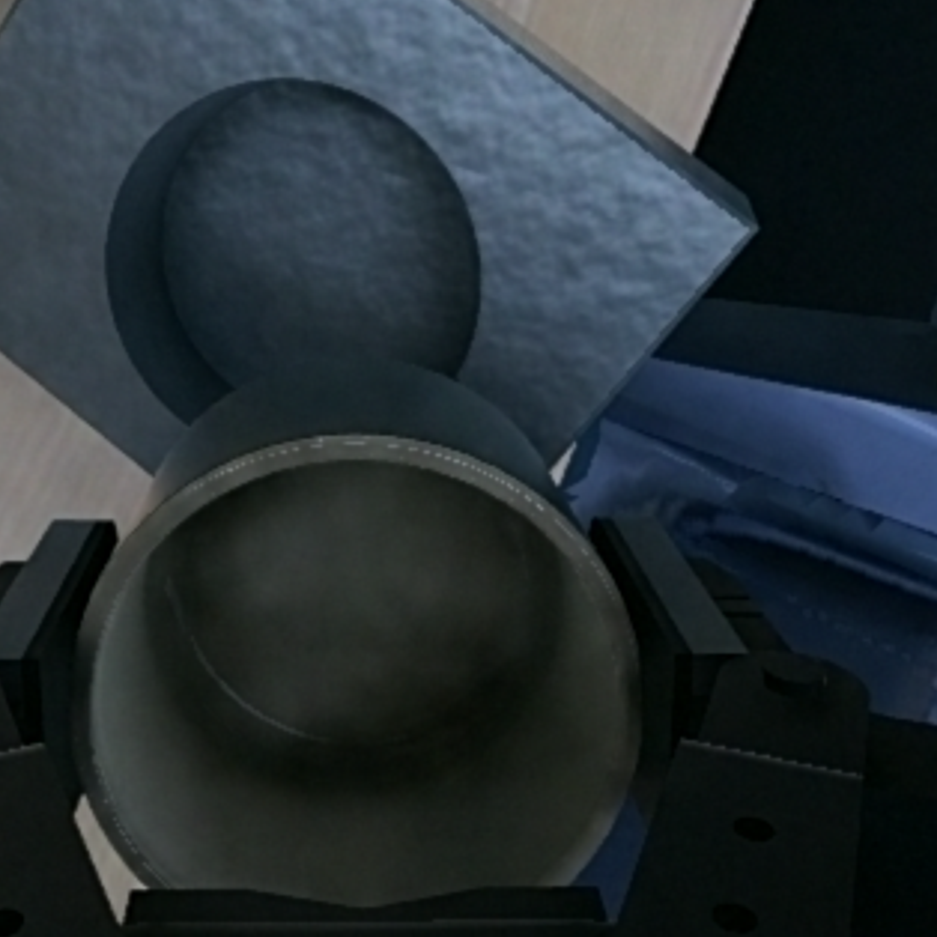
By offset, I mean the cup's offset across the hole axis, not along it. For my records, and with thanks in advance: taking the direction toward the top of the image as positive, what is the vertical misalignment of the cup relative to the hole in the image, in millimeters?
-31.1 mm

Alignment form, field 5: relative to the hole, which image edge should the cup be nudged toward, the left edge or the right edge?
Left edge

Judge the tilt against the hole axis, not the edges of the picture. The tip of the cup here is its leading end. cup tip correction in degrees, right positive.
14

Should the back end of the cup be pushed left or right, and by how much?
Left, 14°
